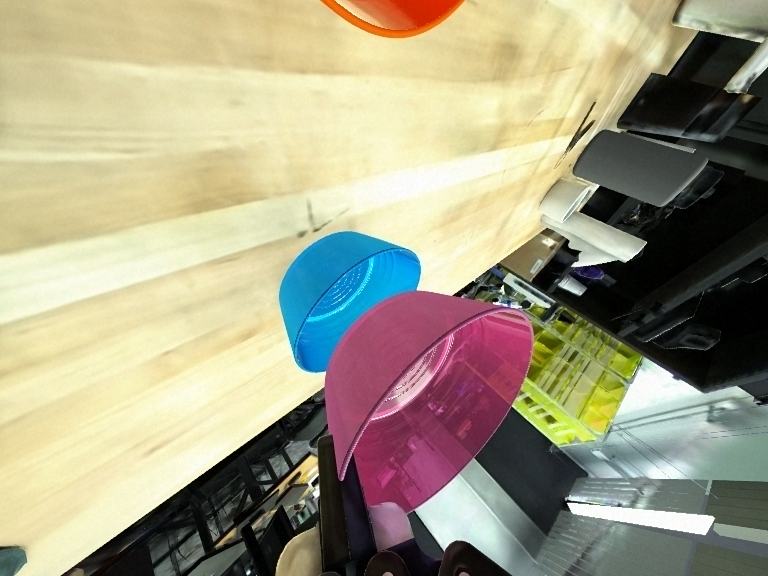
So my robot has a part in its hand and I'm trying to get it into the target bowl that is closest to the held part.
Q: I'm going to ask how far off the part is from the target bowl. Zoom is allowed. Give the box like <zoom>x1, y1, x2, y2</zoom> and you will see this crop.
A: <zoom>110, 170, 470, 530</zoom>
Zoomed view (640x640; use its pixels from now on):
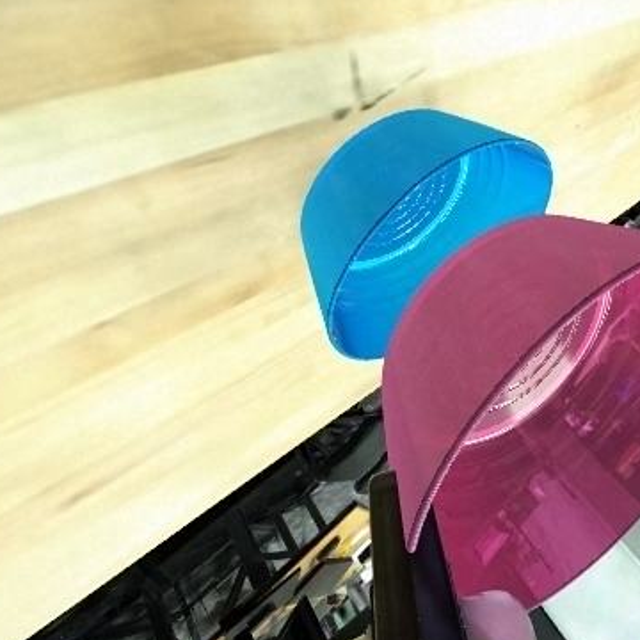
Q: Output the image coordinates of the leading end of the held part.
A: (509, 335)
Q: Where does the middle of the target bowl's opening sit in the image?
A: (455, 258)
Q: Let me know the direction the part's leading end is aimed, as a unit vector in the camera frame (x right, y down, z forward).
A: [-0.53, -0.38, 0.76]
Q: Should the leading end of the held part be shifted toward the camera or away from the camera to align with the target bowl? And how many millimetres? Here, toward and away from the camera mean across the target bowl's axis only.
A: 16 mm away
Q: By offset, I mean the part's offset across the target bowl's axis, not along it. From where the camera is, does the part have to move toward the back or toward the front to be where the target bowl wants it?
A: back
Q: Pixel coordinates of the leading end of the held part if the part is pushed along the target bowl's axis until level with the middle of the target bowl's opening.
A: (434, 255)
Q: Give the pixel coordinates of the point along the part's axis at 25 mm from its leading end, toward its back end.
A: (556, 384)
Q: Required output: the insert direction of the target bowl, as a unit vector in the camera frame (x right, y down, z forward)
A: [-0.66, -0.59, 0.46]
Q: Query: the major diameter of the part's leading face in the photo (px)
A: 276
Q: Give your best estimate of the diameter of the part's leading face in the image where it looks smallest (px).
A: 170
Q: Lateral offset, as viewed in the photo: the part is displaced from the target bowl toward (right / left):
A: Left
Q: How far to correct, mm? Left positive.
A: -5 mm
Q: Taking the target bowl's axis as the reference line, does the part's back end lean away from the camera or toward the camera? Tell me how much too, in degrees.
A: 22 degrees toward
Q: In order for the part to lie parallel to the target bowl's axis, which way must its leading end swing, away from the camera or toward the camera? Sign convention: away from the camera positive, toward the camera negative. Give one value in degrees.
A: -22
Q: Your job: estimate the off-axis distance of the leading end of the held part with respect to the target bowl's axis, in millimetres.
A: 16
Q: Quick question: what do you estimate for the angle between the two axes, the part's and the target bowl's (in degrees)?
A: 22
